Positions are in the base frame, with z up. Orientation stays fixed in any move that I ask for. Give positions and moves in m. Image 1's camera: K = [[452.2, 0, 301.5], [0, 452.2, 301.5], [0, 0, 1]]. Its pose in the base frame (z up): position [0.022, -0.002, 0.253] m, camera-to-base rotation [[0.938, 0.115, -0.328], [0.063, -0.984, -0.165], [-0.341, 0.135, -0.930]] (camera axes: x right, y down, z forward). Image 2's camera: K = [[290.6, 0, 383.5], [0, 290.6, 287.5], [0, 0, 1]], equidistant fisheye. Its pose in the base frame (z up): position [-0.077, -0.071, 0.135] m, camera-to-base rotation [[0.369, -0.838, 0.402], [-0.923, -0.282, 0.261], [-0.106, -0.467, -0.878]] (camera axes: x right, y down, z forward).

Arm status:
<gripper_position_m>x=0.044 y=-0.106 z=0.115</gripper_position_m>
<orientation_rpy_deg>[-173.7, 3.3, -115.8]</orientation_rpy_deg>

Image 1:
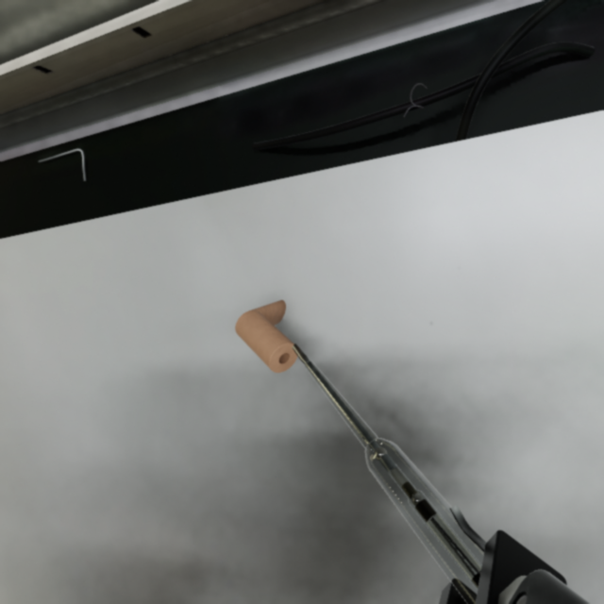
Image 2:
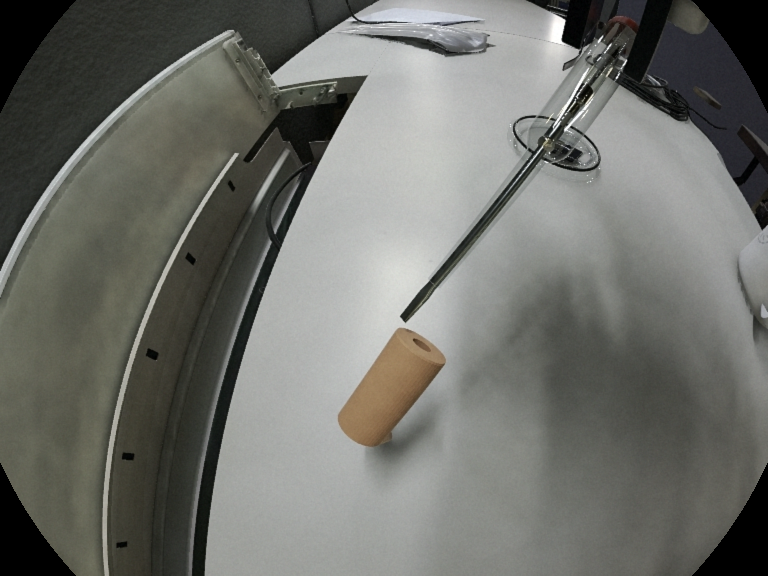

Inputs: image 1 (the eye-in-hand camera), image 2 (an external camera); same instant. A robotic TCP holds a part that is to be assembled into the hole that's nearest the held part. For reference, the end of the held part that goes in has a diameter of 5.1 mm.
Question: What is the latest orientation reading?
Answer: [-173.7, 3.3, -115.8]

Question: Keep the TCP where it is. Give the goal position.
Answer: x=0.044 y=-0.106 z=0.115

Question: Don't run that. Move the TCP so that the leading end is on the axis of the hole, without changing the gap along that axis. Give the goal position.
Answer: x=0.041 y=-0.114 z=0.115
